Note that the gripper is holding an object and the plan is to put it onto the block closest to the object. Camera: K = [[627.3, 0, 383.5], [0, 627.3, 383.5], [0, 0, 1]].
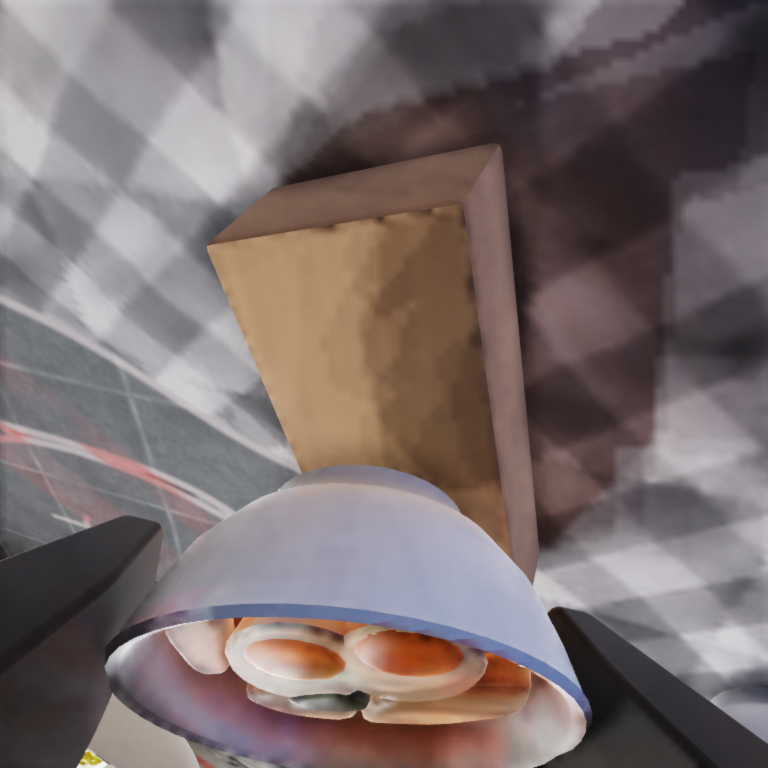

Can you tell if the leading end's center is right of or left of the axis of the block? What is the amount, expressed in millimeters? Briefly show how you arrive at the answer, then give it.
Leading end at (366, 522), block at (391, 474)
Gap along the axis ≈ 7.5 mm
Pushed straight on, it lands at (389, 474)
Its miss has a component of 2.0 px left
Scale that way ≈ 8.31 px/mm
Offset = 2.0 / 8.31 = 0.2 mm
So: left, 0.2 mm

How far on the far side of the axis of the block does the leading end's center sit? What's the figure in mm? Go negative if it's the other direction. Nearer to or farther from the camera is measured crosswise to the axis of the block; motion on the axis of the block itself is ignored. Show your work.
Leading end at (366, 522), block at (391, 474)
Gap along the axis ≈ 7.5 mm
Pushed straight on, it lands at (389, 474)
Its miss has a component of 1.5 px farther from the camera
Scale that way ≈ 5.12 px/mm
Offset = 1.5 / 5.12 = 0.3 mm
So: 0.3

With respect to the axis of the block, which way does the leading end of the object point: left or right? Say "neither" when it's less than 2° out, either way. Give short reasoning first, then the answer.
Leading end at (366, 522)
20 mm back along its center line: (343, 715)
If it were straight, that would be at (286, 695)
The difference has a component of 60.7 px right
At about 11.17 px/mm, that's 60.7 / 11.17 = 5.4 mm
Its tail end leans asin(5.4 / 20) = 16° that way, so its leading end points left
So: left
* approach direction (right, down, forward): [0.34, -0.62, 0.70]
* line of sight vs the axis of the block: 52°
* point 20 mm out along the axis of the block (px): (323, 621)
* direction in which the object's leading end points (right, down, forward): [0.09, -0.72, 0.69]
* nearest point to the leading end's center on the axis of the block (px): (369, 522)
